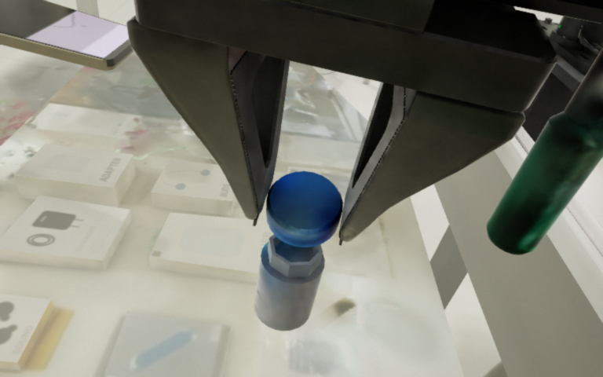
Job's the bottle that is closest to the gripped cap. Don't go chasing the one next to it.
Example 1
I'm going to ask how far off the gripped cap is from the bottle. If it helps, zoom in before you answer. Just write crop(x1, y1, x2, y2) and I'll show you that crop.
crop(220, 160, 360, 300)
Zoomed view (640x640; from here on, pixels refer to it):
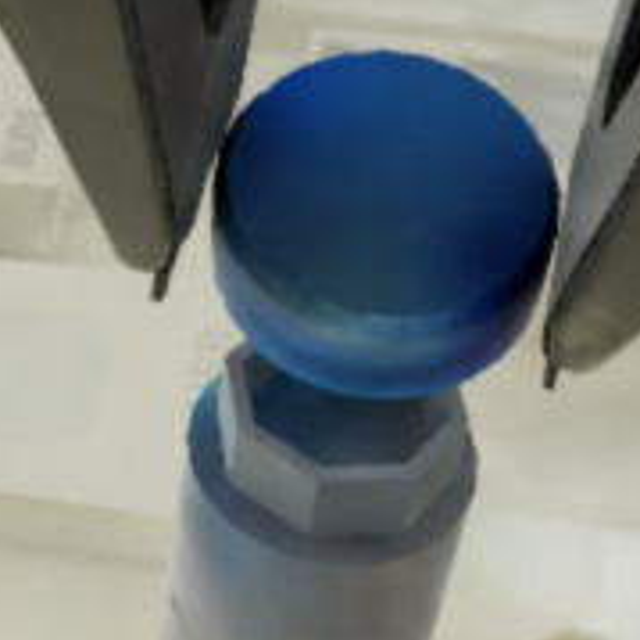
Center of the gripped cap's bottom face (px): [378, 251]
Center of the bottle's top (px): [346, 387]
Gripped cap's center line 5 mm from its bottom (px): [384, 214]
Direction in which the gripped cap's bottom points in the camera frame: [-0.08, 0.60, 0.80]
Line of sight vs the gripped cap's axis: 34 degrees
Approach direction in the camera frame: [-0.16, 0.77, 0.62]
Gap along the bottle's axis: 15 mm
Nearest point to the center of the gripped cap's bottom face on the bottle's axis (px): [376, 251]
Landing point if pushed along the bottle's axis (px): [348, 387]

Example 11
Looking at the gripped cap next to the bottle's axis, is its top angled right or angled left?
Left

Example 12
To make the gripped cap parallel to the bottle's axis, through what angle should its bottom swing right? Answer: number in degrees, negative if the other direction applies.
-2

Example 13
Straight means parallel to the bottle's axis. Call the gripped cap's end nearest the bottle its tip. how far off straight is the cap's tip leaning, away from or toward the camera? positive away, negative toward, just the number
+15°

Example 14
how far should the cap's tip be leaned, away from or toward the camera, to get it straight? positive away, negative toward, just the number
-15°
